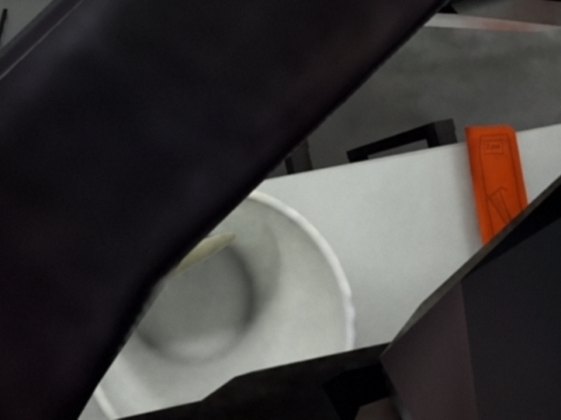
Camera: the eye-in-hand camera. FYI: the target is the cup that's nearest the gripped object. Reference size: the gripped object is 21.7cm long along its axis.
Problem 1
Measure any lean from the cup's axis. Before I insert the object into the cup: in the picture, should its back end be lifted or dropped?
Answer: Lifted

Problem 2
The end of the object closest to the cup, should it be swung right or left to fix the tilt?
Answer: It should be swung left.

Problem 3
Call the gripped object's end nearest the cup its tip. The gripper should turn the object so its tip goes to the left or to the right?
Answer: So the tip goes to the left.

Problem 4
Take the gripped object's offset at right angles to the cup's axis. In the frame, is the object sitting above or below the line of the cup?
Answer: Above

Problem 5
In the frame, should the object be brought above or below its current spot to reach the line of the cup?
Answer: Below
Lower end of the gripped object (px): [231, 235]
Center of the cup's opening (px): [220, 326]
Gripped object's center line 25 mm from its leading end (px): [211, 250]
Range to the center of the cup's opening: 25.6 cm
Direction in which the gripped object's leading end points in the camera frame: [0.30, 0.06, 0.95]

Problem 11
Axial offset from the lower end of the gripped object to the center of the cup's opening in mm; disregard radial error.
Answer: Can't tell exactly from nearly end-on: probably 0 to 24 mm. A side view would help.
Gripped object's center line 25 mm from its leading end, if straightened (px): [244, 236]
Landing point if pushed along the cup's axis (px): [229, 235]
